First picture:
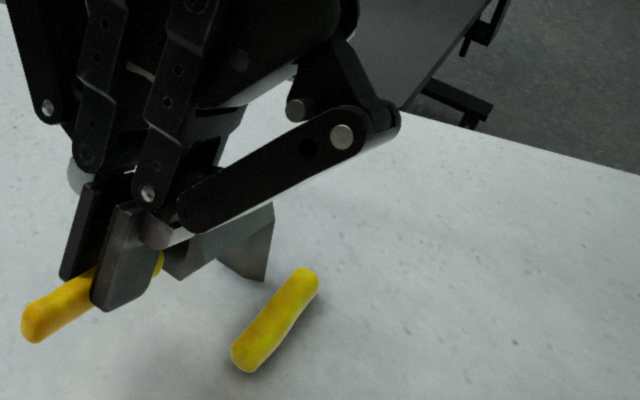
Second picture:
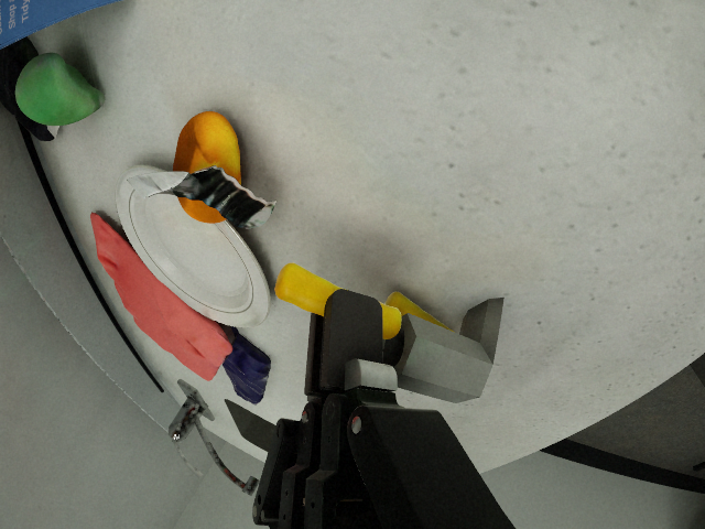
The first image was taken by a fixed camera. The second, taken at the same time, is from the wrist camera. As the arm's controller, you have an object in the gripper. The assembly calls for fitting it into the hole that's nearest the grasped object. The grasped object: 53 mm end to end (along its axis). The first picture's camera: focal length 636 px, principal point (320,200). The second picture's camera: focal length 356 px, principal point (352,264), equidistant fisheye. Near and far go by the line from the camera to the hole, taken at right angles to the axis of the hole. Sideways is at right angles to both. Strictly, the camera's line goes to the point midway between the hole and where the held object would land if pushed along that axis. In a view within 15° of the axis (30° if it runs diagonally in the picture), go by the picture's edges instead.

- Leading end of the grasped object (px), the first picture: (155,256)
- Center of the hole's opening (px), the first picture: (170,240)
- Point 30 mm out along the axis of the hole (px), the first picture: (106,276)
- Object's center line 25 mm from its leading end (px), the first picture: (101,285)
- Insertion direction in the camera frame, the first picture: [0.47, -0.32, 0.82]
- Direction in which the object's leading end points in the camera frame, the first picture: [0.48, -0.31, 0.82]
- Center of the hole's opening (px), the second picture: (393,347)
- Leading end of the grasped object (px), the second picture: (396,325)
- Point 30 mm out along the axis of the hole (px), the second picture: (330,323)
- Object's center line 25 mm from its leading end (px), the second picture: (345,304)
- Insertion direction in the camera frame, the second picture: [0.86, 0.39, 0.32]
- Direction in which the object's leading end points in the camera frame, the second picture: [0.85, 0.39, 0.34]
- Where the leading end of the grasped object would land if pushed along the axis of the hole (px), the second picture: (399,327)
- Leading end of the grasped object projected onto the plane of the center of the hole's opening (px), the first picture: (158,254)

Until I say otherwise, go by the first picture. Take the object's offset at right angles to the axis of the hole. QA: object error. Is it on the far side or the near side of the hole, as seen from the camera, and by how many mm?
Far side, 9 mm

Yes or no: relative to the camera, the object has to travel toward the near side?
Yes

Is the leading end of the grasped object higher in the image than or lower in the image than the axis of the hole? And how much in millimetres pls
2 mm lower

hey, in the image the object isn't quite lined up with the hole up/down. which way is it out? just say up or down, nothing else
down

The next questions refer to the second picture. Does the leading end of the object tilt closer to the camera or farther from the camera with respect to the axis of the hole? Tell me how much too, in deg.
1.0° farther

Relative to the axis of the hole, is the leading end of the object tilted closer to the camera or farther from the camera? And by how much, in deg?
1.0° farther

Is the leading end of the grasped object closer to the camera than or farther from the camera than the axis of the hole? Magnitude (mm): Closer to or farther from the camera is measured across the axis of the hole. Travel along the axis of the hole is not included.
1 mm farther

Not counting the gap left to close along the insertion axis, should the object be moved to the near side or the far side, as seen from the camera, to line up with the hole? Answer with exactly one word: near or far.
near
